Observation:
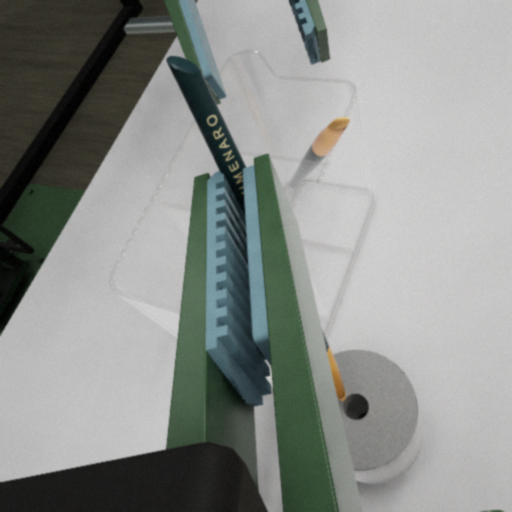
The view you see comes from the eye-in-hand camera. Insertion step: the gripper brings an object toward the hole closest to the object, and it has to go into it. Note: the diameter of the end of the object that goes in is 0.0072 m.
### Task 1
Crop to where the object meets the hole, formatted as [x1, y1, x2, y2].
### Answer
[310, 350, 410, 450]
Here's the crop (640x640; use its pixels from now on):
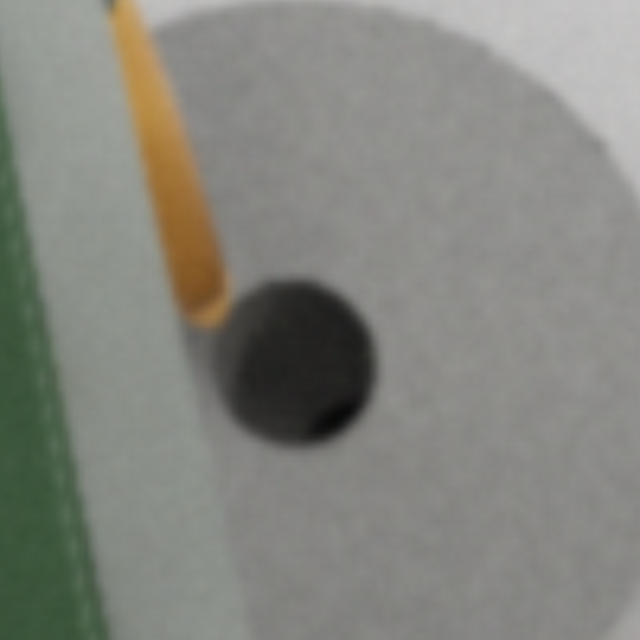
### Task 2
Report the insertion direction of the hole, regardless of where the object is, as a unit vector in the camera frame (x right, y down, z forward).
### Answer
[0.31, 0.47, 0.83]
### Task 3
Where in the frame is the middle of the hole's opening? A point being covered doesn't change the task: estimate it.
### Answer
[292, 362]
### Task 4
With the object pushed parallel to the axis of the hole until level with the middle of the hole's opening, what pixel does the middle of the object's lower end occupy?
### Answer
[217, 327]
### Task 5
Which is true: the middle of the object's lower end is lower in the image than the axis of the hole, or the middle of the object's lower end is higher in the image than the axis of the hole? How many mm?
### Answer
higher, 2 mm
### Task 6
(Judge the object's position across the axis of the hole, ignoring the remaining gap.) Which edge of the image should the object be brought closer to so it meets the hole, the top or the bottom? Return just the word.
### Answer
bottom
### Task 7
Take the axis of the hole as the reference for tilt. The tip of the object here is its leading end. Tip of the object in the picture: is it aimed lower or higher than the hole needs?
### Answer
lower
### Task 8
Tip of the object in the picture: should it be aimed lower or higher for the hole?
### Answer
higher
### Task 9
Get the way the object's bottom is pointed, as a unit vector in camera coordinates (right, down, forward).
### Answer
[0.32, 0.63, 0.71]
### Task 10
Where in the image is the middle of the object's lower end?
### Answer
[216, 326]
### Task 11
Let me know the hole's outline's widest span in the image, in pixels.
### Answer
169 px
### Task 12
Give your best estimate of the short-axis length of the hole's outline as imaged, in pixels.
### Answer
164 px
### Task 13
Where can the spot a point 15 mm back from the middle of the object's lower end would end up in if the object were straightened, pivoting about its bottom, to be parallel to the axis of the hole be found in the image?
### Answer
[172, 264]
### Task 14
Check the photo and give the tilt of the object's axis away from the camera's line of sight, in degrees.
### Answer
27°
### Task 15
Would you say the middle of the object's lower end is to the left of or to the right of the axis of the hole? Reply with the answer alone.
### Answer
left
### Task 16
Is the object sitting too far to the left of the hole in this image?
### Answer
Yes
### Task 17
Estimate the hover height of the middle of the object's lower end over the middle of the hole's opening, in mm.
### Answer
0 mm
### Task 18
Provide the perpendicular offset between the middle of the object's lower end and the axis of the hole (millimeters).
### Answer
5 mm
